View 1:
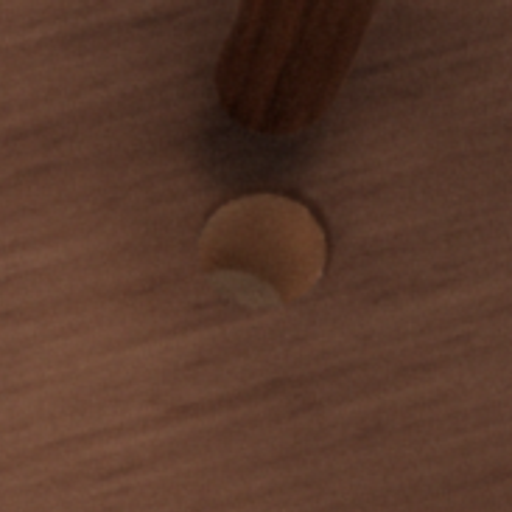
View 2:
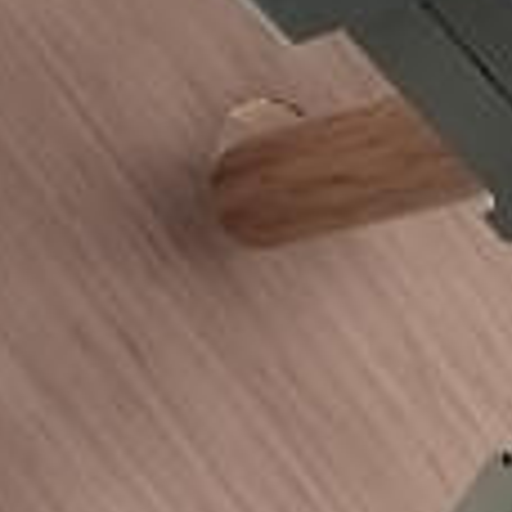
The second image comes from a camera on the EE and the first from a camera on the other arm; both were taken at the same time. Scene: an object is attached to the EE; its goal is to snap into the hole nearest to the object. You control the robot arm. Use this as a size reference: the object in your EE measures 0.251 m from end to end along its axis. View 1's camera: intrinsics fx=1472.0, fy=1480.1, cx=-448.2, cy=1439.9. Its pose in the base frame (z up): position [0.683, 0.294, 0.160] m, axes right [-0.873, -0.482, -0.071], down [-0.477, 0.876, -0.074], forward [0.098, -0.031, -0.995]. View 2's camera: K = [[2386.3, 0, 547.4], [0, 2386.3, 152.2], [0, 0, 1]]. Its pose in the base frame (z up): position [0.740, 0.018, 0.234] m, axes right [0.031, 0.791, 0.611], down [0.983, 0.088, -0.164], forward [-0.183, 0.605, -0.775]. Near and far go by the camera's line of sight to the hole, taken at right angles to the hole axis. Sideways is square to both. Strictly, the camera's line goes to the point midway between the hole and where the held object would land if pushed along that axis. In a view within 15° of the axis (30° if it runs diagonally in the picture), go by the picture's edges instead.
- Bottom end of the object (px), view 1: [275, 82]
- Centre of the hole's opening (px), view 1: [265, 243]
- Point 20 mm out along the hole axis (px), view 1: [359, 41]
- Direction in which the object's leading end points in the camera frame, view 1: [0.07, 0.10, 0.99]
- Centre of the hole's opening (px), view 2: [271, 156]
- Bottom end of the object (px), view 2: [258, 194]
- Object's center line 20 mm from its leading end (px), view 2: [361, 165]
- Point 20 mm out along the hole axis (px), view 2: [374, 124]
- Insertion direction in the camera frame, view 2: [-0.61, 0.16, 0.77]
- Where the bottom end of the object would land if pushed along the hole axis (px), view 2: [217, 206]
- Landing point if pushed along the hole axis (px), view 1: [241, 164]
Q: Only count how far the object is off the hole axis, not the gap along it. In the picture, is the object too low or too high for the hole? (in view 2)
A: It's too low in the picture.
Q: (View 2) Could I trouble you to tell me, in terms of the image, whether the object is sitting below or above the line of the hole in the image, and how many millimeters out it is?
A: Below, 3 mm
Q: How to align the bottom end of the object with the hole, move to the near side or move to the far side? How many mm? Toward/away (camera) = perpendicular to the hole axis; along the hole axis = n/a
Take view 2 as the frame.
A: 8 mm to the far side
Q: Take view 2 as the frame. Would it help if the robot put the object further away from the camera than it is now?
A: Yes
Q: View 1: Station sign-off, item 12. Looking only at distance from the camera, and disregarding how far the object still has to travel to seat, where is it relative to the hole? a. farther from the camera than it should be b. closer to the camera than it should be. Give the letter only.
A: a
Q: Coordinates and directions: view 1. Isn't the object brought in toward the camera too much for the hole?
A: No
